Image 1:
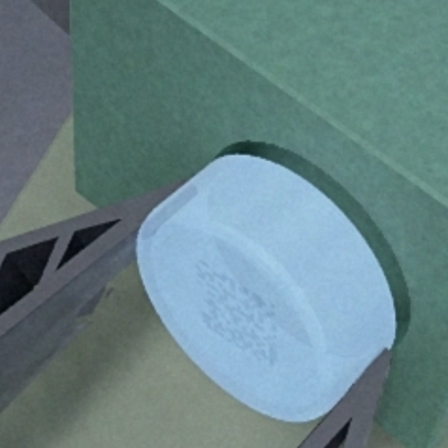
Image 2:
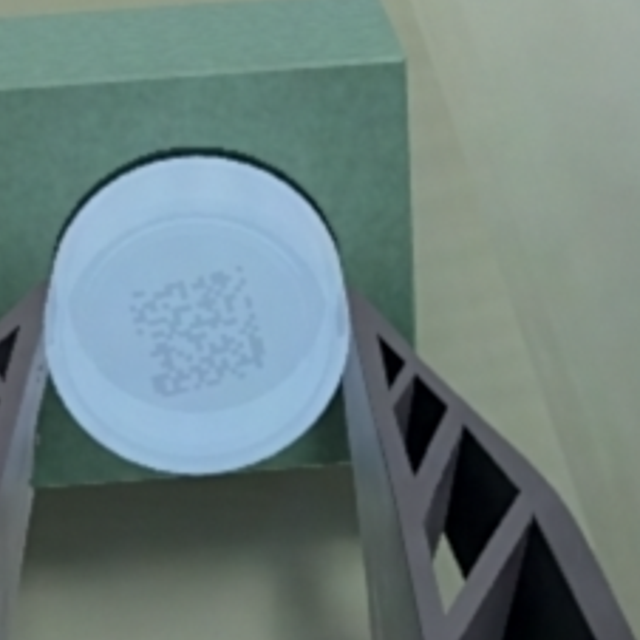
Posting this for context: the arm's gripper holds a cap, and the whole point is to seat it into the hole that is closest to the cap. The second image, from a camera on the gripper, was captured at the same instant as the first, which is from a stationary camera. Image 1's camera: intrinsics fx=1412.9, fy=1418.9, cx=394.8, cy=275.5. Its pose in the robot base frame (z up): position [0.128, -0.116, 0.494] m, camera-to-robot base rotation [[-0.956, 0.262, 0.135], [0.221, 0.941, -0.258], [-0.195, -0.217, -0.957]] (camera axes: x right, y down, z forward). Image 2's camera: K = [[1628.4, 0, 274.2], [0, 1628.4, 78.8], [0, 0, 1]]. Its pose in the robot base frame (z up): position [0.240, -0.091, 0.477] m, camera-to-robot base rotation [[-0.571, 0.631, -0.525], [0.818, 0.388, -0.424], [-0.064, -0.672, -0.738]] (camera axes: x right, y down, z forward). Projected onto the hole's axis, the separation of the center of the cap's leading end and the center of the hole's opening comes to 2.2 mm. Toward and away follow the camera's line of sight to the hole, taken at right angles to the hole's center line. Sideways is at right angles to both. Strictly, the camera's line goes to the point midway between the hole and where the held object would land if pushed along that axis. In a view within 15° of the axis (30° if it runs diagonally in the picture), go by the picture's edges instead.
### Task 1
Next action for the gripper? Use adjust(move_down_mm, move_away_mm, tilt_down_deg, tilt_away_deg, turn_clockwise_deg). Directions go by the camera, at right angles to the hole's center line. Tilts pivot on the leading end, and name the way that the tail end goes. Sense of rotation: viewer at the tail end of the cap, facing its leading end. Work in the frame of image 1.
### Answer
adjust(-0.1, -0.1, 1, 1, 0)
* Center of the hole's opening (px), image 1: [305, 252]
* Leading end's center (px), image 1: [294, 263]
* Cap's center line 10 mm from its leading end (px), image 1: [242, 310]
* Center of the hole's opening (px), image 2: [196, 284]
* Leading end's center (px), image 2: [197, 293]
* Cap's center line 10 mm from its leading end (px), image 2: [197, 331]
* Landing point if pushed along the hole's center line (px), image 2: [197, 285]
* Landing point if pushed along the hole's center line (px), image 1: [305, 253]
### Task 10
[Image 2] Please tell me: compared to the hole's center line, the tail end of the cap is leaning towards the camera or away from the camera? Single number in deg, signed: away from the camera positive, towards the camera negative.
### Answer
-0.7
